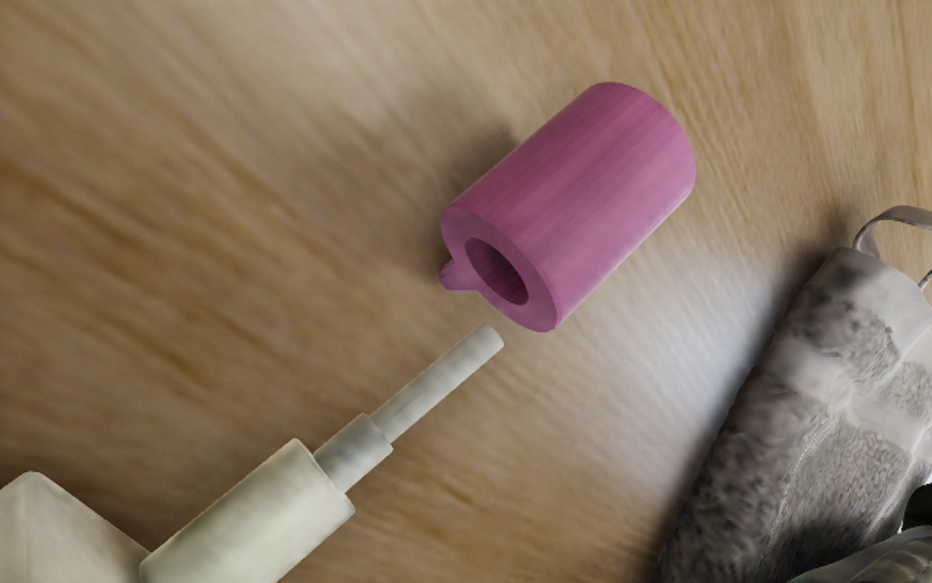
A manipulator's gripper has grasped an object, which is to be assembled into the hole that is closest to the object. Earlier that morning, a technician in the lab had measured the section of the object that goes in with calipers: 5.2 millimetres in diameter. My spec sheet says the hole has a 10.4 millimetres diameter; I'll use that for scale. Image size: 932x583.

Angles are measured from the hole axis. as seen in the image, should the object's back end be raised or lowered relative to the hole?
it should be lowered.
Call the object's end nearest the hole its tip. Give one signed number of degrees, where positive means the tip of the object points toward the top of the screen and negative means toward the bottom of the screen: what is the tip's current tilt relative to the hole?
-4
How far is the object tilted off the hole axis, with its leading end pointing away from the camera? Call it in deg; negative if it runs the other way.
-1
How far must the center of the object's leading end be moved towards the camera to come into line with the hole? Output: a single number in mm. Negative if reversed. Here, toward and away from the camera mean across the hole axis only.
-1
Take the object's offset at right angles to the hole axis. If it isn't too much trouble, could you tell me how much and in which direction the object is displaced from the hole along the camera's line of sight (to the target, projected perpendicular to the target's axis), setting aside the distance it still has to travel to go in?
1 mm toward the camera
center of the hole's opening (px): (495, 272)
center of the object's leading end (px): (492, 334)
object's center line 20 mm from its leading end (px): (352, 451)
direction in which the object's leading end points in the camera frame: [0.75, -0.60, 0.29]
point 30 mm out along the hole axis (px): (297, 454)
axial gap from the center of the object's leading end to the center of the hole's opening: 6 mm
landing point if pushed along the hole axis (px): (527, 301)
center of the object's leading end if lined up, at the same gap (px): (461, 304)
